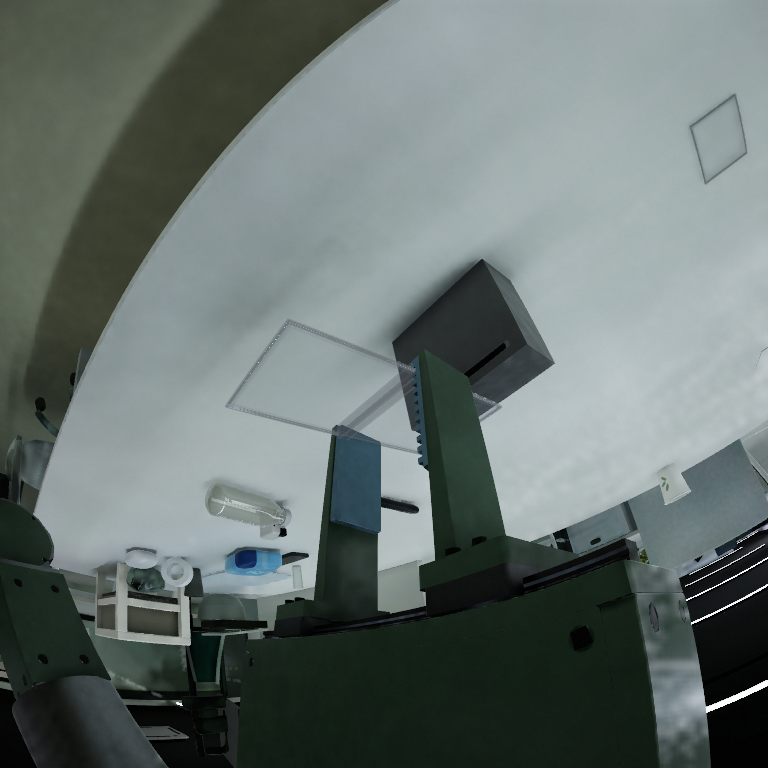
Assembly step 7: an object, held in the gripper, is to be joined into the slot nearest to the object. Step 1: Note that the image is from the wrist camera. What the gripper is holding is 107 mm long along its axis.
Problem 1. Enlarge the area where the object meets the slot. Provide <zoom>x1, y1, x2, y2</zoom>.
<zoom>180, 250, 560, 630</zoom>
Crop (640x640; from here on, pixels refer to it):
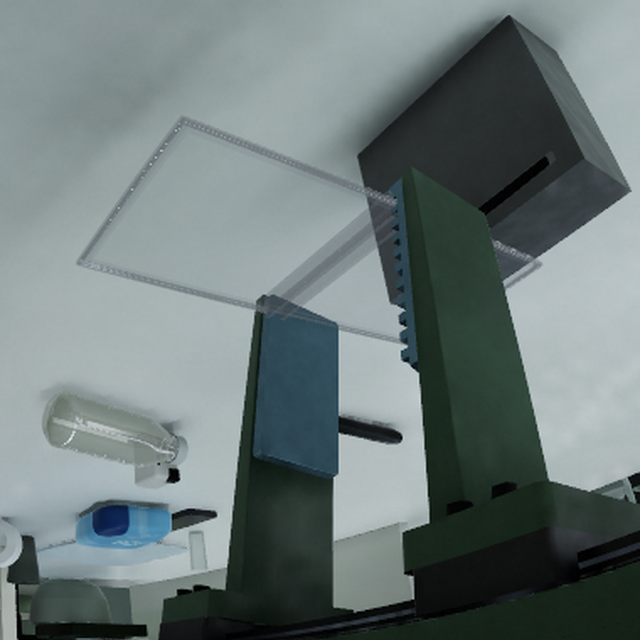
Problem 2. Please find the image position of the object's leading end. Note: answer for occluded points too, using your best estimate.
x=475, y=308
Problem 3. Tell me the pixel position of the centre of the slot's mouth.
x=484, y=209
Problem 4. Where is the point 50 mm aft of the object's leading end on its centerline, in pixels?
x=343, y=271
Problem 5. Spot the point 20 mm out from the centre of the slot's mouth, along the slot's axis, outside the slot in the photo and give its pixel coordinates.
x=441, y=189
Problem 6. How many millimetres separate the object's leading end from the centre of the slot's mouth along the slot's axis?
6.2 mm
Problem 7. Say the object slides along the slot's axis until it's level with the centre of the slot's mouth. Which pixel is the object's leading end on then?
x=488, y=312
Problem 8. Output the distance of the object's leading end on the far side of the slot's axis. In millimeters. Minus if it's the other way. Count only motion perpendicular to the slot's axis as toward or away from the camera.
-16.5
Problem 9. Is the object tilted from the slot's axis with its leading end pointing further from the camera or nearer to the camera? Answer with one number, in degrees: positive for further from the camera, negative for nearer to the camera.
1
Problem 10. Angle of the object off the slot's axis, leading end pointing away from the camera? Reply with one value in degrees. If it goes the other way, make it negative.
1
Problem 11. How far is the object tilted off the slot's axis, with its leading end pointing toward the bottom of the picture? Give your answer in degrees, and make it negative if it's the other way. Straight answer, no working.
0
